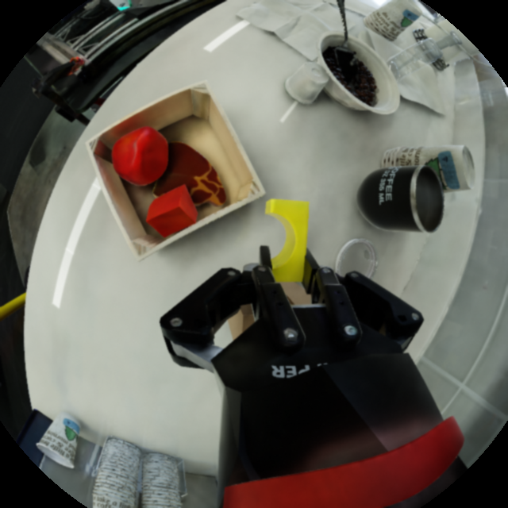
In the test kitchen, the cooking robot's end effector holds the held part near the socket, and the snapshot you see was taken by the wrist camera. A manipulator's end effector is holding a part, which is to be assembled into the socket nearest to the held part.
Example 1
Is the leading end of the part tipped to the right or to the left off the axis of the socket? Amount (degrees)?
Right, 1°

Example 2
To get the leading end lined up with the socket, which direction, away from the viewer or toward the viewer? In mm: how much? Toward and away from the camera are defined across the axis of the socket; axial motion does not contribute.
Can't tell exactly from this view: probably between 12.0 mm away and 23.0 mm away. I'd look again from closer, or from another side.

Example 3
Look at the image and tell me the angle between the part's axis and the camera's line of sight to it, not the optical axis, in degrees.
75°

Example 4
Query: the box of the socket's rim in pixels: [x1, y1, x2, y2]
[256, 293, 295, 308]

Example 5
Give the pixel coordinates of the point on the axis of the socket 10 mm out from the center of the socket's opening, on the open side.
(277, 290)

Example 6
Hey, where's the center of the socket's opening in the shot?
(276, 300)

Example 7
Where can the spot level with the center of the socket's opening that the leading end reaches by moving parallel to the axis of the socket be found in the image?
(279, 307)

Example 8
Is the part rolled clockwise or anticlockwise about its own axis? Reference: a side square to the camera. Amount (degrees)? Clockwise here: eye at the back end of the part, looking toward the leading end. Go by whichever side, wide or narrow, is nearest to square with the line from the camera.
Anticlockwise, 12°

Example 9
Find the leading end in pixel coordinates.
(282, 276)

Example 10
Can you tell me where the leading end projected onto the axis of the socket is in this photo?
(279, 272)

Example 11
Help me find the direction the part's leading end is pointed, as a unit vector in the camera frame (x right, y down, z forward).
[-0.05, 0.99, 0.15]

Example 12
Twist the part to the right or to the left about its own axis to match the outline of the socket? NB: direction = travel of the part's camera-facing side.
Right

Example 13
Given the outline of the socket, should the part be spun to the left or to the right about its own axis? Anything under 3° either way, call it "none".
Right
